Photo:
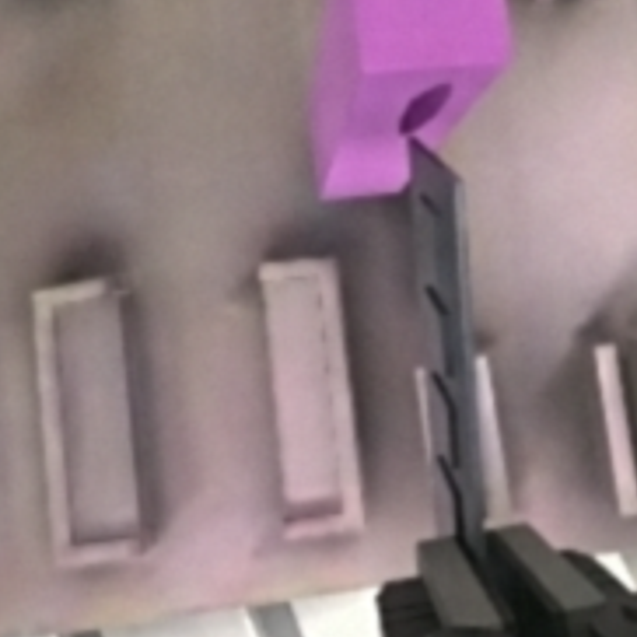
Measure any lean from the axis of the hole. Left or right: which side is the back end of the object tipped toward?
Left
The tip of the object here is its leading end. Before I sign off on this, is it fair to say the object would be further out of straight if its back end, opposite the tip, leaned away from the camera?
Yes
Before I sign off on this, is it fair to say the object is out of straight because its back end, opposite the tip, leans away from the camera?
Yes
